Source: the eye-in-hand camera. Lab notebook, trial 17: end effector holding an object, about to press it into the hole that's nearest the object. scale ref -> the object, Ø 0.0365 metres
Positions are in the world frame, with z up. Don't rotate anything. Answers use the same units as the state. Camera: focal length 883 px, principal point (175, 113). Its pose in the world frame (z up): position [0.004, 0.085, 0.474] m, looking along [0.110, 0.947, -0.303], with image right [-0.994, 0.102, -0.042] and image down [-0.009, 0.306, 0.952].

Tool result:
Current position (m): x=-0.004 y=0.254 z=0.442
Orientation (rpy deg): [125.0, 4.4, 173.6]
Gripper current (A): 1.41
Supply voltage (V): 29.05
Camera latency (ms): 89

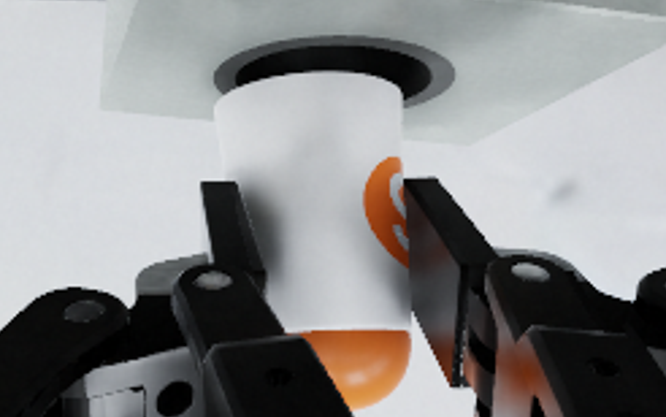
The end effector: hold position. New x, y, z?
x=-0.004 y=0.254 z=0.442
